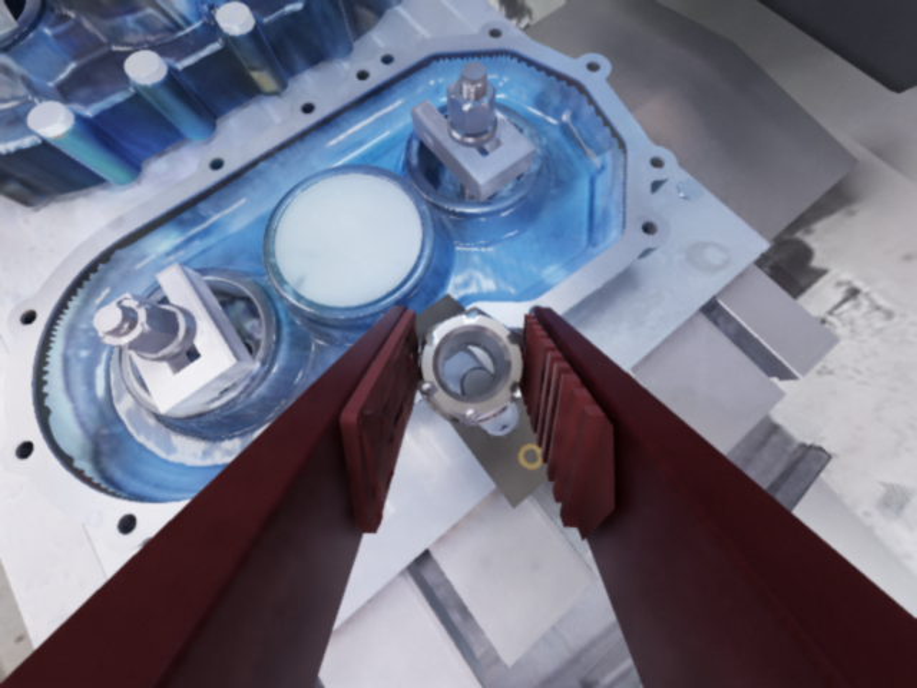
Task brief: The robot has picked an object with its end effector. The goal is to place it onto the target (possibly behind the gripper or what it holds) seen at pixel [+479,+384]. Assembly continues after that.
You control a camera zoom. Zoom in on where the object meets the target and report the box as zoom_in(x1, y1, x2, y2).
zoom_in(360, 270, 550, 460)
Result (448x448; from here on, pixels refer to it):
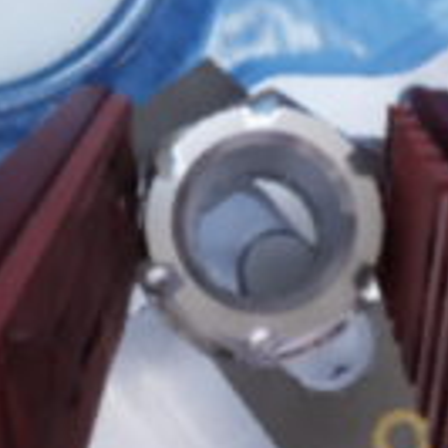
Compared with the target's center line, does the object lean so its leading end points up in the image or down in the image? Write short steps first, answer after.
Leading end at (256, 238)
20 mm back along its center line: (262, 224)
If it were straight, that would be at (260, 212)
The difference has a component of 12.3 px down in the image
At about 9.75 px/mm, that's 12.3 / 9.75 = 1.3 mm
Its tail end leans asin(1.3 / 20) = 4° that way, so its leading end points up in the image
Answer: up
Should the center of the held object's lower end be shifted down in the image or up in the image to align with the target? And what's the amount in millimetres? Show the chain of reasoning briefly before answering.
Leading end at (256, 238), target at (280, 271)
Gap along the axis ≈ 26.7 mm
Pushed straight on, it lands at (253, 258)
Its miss has a component of 12.6 px up in the image
Scale that way ≈ 5.97 px/mm
Offset = 12.6 / 5.97 = 2.1 mm
Answer: down, 2.1 mm
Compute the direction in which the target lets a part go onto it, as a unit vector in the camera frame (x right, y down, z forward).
[0.01, 0.22, 0.98]
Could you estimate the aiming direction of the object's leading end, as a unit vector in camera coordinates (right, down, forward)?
[0.01, 0.16, 0.99]
